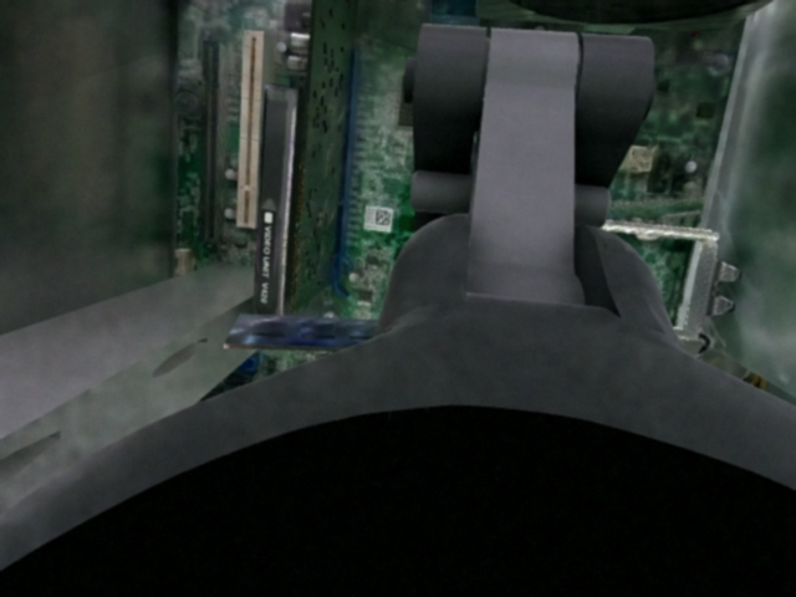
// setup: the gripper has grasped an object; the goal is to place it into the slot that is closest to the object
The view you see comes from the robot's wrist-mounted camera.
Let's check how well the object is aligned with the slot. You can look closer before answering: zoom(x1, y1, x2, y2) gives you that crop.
zoom(100, 140, 490, 530)
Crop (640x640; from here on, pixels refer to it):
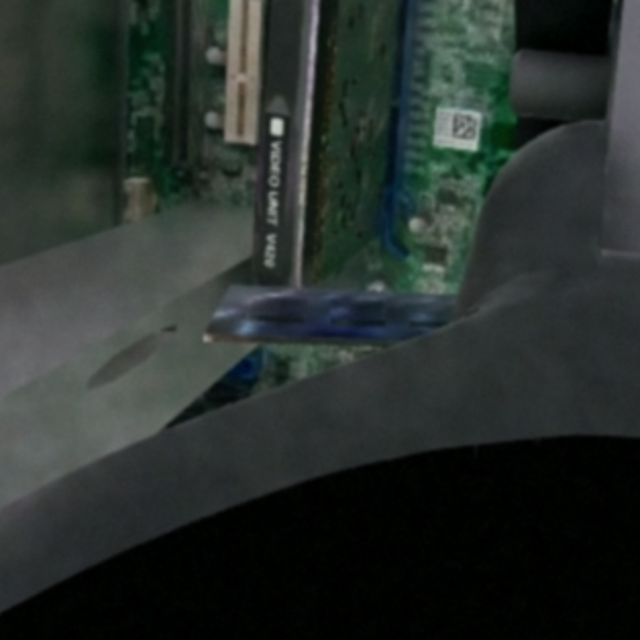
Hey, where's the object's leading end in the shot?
(218, 310)
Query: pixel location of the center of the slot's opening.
(136, 354)
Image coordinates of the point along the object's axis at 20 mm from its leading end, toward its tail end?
(334, 314)
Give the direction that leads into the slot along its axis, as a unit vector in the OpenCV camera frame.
[-0.99, -0.12, 0.07]
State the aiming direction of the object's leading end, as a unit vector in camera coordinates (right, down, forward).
[-0.98, -0.05, -0.17]
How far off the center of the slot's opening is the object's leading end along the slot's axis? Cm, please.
1.3 cm
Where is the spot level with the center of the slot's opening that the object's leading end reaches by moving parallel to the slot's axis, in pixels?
(146, 300)
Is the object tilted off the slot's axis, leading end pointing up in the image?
No
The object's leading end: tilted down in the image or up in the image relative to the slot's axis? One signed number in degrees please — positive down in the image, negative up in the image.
5.9
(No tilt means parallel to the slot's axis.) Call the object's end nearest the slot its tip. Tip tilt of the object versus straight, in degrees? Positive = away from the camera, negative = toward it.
-13.1°
